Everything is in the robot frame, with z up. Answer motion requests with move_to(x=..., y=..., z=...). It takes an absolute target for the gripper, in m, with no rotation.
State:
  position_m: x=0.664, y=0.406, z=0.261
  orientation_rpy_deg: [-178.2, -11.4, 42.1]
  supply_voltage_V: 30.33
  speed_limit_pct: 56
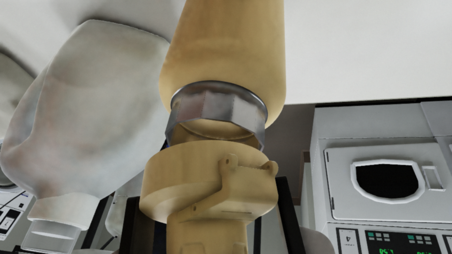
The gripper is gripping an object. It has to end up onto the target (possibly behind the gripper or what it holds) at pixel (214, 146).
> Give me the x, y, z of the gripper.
x=0.664, y=0.406, z=0.261
